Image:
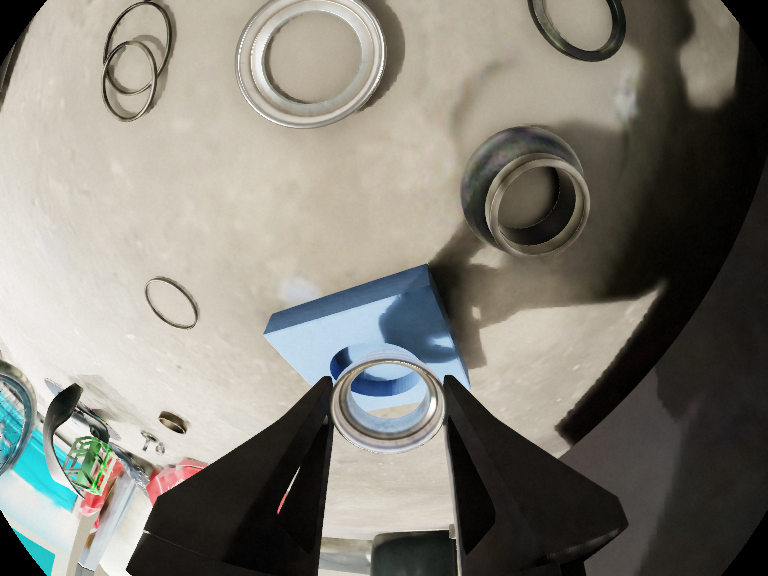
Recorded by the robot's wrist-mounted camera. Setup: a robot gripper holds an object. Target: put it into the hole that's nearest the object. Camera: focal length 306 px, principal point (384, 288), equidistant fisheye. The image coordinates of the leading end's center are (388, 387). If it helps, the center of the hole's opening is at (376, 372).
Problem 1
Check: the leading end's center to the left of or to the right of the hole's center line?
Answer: right
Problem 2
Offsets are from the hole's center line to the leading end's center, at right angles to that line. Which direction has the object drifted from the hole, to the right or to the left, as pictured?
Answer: It has drifted to the right.
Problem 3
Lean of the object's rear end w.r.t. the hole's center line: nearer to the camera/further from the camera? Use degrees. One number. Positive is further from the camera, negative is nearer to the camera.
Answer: -27
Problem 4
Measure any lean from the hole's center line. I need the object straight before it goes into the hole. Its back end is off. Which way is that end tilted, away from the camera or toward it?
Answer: Toward the camera.
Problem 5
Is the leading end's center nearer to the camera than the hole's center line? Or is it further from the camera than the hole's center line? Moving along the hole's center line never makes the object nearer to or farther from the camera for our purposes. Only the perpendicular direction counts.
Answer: nearer
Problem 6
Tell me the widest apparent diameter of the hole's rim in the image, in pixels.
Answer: 93 px
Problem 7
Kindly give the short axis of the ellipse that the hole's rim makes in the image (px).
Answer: 54 px
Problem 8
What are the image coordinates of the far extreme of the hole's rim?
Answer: (375, 396)
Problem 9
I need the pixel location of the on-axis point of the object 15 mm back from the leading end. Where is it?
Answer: (388, 408)
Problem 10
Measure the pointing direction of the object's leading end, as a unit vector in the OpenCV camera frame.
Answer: [0.02, -0.20, 0.98]
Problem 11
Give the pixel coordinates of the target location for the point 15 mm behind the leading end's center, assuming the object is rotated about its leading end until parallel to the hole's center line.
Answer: (387, 420)
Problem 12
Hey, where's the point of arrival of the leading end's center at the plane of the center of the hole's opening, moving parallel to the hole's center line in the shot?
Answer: (389, 351)
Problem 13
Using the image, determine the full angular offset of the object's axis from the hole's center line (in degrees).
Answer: 27 deg
